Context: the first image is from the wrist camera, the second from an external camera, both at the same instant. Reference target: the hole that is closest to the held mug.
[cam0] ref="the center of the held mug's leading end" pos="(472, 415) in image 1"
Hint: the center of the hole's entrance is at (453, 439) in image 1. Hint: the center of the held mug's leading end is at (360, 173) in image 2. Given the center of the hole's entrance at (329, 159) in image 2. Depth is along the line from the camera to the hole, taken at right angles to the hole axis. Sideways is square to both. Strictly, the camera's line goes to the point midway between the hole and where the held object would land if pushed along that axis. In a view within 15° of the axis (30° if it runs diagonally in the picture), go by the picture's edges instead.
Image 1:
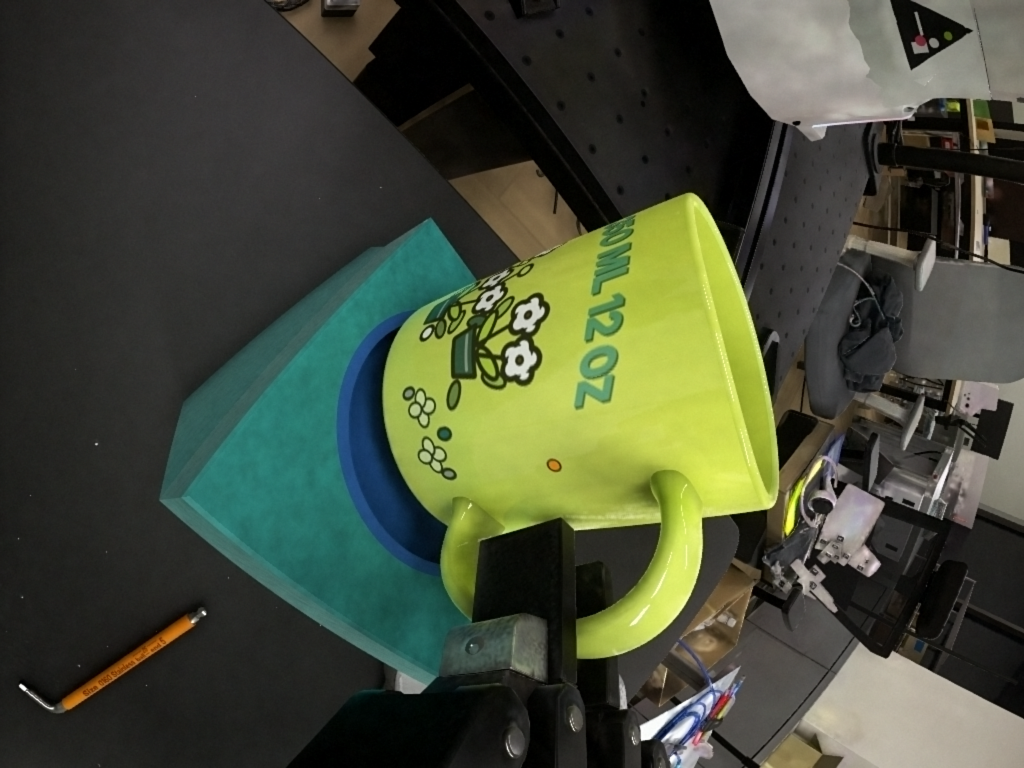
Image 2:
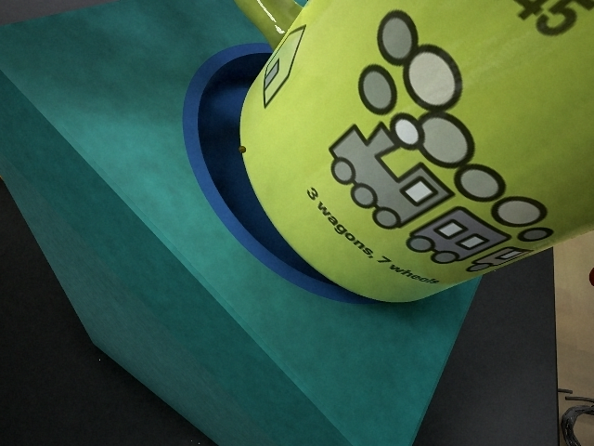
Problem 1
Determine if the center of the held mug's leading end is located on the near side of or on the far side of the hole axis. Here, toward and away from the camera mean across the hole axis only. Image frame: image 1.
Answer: far side
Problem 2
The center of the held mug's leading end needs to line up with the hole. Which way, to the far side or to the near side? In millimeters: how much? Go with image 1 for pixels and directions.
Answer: 7.1 mm to the near side
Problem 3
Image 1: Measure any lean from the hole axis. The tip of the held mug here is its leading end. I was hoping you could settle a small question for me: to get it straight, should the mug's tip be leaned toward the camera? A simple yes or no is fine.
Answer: No
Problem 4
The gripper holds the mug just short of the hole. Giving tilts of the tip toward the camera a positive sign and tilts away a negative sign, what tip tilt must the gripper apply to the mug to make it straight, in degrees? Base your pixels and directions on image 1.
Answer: -2°
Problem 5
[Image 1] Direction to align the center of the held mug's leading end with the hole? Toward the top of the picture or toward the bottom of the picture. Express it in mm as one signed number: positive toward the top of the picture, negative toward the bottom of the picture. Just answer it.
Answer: -6.8
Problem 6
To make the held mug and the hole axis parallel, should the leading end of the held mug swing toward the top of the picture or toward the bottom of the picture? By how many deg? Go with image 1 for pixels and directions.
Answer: 0 deg
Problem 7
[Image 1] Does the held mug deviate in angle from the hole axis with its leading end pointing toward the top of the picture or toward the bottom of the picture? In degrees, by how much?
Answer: 0 deg
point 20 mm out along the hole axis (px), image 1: (497, 430)
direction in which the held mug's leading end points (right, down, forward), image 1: [-0.80, 0.23, 0.55]
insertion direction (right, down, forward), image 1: [-0.78, 0.22, 0.58]
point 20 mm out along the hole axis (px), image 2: (368, 120)
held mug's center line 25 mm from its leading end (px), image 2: (417, 126)
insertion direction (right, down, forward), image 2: [-0.51, 0.45, 0.73]
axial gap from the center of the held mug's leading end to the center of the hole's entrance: 4.7 mm
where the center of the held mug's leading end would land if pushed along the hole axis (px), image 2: (351, 181)
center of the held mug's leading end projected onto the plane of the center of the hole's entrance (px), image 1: (462, 418)
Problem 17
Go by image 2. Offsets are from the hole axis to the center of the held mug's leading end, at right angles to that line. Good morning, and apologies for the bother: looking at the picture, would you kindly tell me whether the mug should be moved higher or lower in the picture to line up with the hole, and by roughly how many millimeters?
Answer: Higher, by 9.8 mm
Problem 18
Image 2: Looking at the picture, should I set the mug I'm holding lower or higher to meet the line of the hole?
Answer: higher
